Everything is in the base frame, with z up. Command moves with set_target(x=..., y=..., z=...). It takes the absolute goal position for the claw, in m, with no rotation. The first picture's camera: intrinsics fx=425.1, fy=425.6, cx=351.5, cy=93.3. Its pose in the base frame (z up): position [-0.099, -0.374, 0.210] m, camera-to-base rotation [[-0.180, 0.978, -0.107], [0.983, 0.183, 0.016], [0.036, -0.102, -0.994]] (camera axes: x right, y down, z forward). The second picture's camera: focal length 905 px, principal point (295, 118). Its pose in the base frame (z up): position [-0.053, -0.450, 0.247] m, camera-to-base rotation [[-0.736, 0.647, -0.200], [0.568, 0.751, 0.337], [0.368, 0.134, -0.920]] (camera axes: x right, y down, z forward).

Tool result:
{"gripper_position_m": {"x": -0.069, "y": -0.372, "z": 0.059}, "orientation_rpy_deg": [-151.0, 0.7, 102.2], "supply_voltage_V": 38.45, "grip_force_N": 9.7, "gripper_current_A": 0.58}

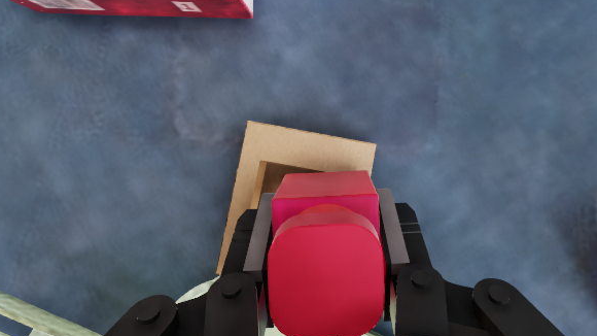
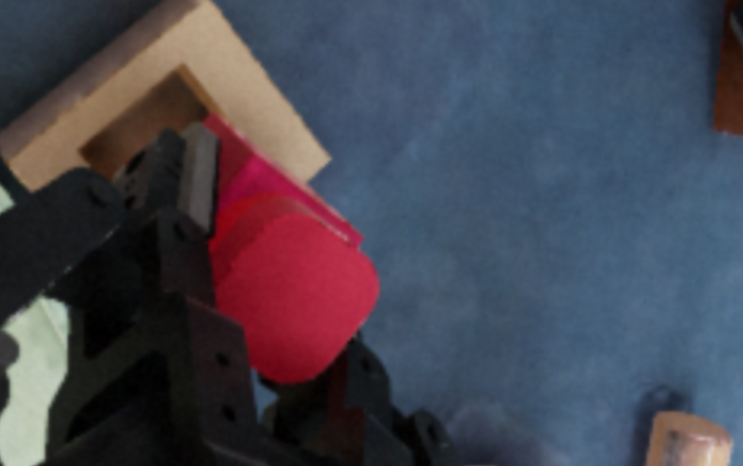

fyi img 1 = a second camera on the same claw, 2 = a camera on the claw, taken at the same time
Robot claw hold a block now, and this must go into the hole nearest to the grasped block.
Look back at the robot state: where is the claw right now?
{"x": -0.069, "y": -0.372, "z": 0.059}
